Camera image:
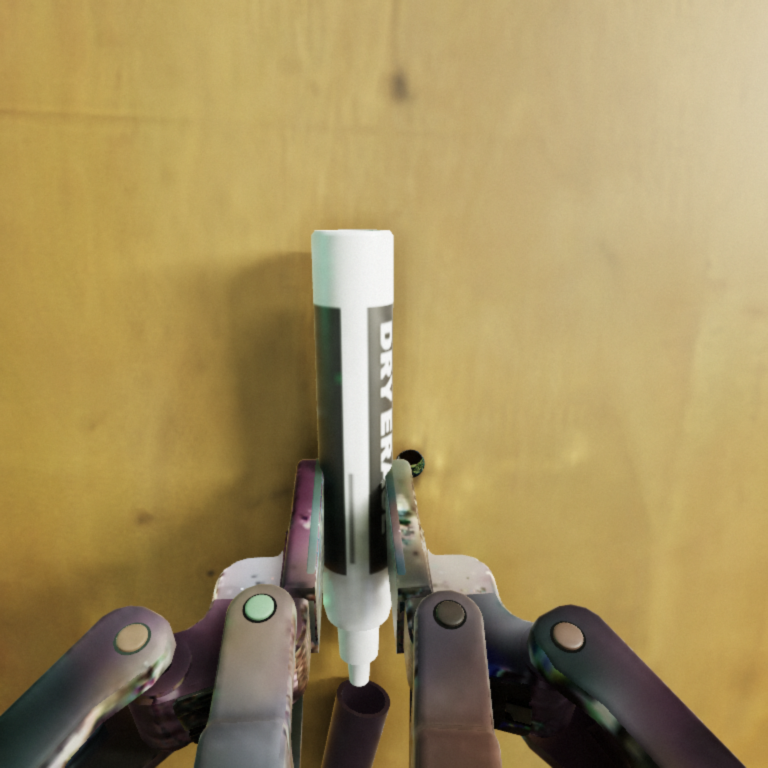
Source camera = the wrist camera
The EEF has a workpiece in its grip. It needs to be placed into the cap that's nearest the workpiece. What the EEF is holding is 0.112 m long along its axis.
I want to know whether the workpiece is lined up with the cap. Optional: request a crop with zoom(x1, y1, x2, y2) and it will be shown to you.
zoom(240, 580, 420, 760)
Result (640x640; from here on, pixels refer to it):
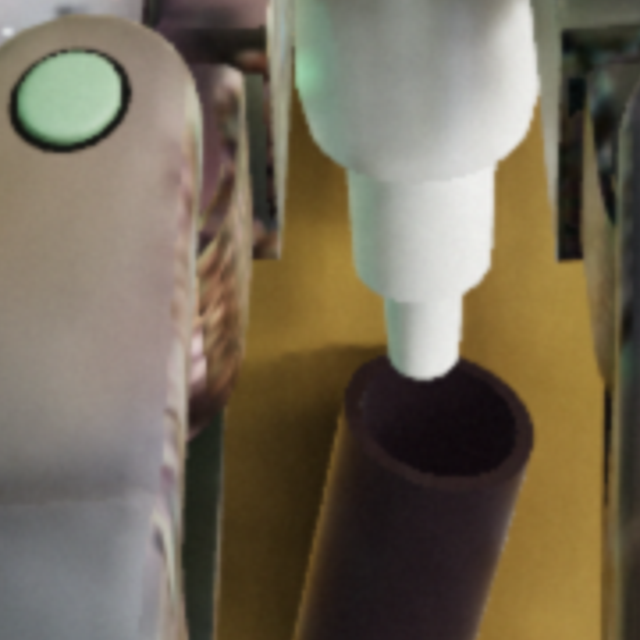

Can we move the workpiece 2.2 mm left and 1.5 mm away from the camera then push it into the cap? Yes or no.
No. That move goes the wrong way. Tilt the workpiece's rear end 12 deg right and 6 deg away from the camera, pivoting on its leading end. Shift the workpiece 2.2 mm right and 1.5 mm away from the camera. Then push it straight in.
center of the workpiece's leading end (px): (423, 353)
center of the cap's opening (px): (439, 417)
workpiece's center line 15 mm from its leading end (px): (421, 175)
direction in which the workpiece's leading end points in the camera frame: [0.00, 0.96, 0.26]
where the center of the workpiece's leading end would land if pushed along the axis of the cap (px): (406, 422)
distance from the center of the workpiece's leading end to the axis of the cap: 2.7 mm
